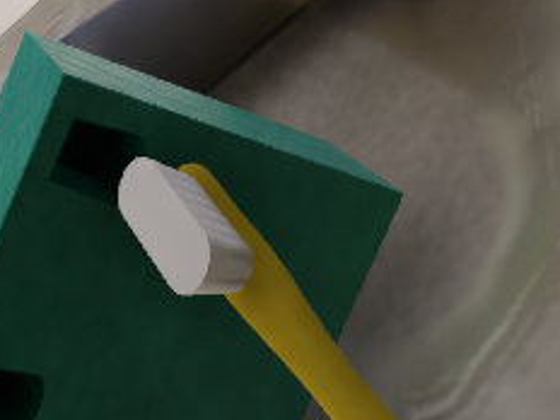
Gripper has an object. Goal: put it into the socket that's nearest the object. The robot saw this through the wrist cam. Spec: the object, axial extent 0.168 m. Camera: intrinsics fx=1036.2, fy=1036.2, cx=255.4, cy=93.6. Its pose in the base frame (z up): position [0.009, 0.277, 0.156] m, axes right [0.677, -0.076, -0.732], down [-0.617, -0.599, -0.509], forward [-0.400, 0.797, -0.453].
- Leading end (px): (155,175)
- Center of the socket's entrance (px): (100,162)
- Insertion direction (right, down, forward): [-0.37, -0.25, 0.89]
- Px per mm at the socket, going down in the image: 5.1
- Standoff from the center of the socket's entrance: 17 mm
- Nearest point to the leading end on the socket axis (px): (125,194)
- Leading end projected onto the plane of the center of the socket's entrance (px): (128,145)
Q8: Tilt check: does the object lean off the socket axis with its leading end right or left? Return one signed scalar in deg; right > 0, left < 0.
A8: -7.8
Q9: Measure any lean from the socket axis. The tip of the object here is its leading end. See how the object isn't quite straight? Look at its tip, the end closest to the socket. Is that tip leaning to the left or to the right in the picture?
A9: Left
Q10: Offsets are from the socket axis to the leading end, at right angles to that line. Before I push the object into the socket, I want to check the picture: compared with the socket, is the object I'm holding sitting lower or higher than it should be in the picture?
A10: higher
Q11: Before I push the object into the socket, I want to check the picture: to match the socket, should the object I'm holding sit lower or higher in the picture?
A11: lower
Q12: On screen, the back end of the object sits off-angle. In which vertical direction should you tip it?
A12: Up
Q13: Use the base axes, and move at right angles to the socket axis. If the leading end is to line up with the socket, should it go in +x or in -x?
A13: -x
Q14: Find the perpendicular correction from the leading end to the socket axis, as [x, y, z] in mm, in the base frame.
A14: [-4.8, -2.4, 2.6]
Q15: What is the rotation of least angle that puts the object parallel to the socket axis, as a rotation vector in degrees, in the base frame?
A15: [-14, -7, 8]
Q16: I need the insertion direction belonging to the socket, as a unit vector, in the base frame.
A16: [-0.45, 0.89, 0.00]
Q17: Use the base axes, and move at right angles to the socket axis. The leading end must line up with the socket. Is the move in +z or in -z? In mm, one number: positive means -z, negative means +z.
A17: -3
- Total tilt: 18.1°
